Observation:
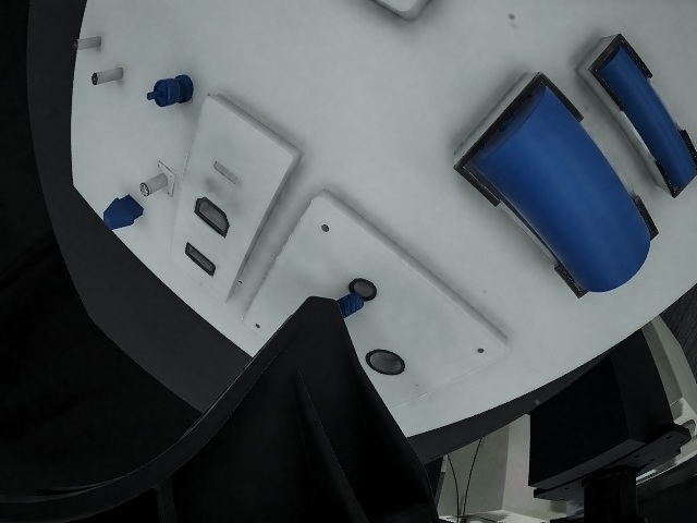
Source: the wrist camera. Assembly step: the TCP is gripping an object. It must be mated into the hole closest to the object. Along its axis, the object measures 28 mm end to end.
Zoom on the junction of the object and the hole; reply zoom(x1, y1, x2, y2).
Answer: zoom(310, 230, 420, 340)
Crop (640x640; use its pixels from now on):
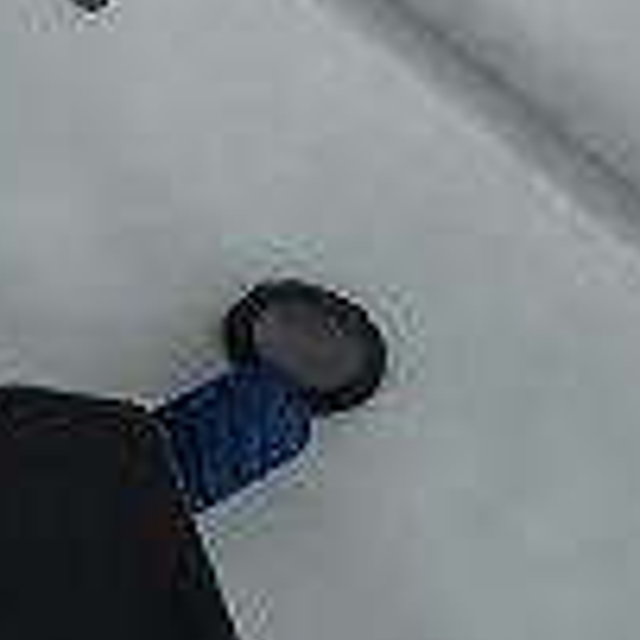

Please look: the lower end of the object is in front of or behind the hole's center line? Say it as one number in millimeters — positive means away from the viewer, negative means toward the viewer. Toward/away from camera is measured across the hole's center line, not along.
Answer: +4.4

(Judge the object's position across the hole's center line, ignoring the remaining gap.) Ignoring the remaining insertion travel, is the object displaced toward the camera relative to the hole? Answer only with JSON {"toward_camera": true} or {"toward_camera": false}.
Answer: {"toward_camera": false}

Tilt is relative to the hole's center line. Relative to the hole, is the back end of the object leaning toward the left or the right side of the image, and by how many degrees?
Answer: Toward the left side, 23 degrees

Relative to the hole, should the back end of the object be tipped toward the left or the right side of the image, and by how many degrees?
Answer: Toward the right side, 23 degrees

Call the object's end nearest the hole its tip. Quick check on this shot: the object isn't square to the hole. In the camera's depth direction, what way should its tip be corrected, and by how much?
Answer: Toward the camera, 9°

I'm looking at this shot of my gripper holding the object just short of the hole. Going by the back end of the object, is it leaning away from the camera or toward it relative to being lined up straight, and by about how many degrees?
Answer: Toward the camera, 9°
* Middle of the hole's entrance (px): (304, 349)
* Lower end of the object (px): (267, 412)
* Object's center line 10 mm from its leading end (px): (183, 454)
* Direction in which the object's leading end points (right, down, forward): [0.62, -0.20, 0.76]
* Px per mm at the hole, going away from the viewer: 9.8
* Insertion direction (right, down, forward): [0.34, -0.53, 0.78]
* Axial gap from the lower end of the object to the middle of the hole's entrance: 3.3 mm
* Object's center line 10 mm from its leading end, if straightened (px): (222, 500)
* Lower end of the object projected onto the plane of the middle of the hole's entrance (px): (280, 385)
